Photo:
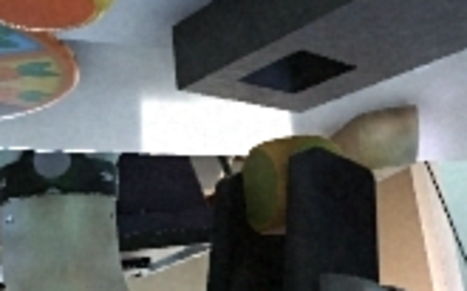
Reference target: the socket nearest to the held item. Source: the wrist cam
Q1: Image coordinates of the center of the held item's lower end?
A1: (289, 146)
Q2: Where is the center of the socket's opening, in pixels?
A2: (297, 74)
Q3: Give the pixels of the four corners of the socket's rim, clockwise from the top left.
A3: (234, 80), (300, 49), (358, 67), (294, 94)
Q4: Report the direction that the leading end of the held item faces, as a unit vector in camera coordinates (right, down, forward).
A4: [-0.12, -0.96, 0.26]
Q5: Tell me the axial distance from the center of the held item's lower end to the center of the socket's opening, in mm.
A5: 17.1
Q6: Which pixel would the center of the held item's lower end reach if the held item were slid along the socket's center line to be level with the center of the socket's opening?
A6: (280, 76)
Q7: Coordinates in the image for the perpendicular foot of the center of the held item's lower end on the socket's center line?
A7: (306, 143)
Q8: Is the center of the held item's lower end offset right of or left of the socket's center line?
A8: Left
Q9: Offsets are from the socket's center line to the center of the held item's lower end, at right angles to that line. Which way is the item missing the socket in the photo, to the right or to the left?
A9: It's missing it to the left.
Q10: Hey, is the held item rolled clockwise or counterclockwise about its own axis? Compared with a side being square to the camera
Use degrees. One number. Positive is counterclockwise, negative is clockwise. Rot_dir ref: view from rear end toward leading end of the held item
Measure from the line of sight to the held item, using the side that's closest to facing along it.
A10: -34
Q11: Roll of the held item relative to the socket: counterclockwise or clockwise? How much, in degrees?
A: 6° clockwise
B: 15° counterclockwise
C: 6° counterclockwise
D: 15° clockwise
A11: B
